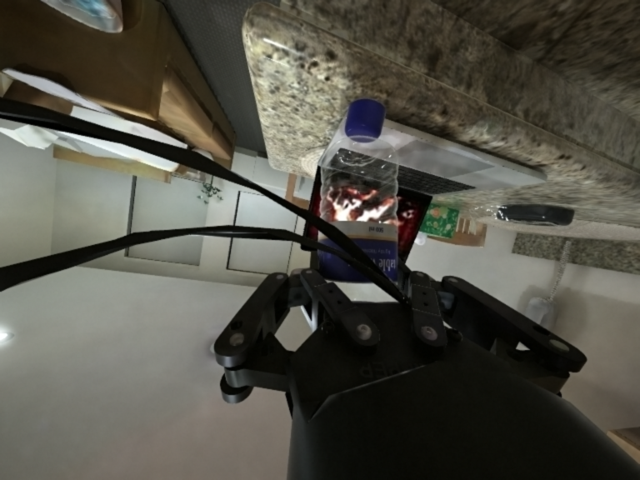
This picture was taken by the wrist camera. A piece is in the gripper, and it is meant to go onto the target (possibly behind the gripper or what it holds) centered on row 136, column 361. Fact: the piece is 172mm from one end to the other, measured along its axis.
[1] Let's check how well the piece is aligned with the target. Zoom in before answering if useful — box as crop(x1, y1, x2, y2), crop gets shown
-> crop(260, 110, 410, 260)
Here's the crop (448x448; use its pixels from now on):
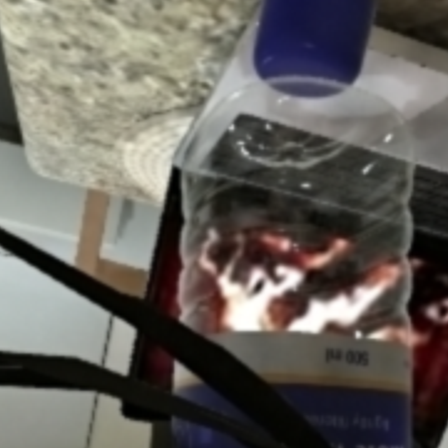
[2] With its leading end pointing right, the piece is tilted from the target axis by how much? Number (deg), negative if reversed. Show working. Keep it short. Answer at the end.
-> Leading end at (292, 129)
50 mm back along its center line: (287, 296)
If it were straight, that would be at (255, 297)
The difference has a component of 30.2 px right
At about 3.42 px/mm, that's 30.2 / 3.42 = 8.8 mm
Its tail end leans asin(8.8 / 50) = 10° that way, so its leading end points left
Final answer: -10
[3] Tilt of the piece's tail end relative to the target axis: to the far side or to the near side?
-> near side
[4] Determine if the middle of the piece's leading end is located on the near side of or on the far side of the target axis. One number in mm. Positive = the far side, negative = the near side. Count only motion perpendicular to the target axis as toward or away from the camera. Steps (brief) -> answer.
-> Leading end at (292, 129), target at (302, 79)
Gap along the axis ≈ 11.8 mm
Pushed straight on, it lands at (301, 88)
Its miss has a component of 9.2 px to the far side
Scale that way ≈ 1.69 px/mm
Offset = 9.2 / 1.69 = 5.4 mm
Final answer: 5.4
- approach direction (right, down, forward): [0.20, -0.97, -0.09]
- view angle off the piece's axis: 60°
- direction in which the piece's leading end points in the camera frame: [0.04, -1.00, 0.08]
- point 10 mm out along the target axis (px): (294, 115)
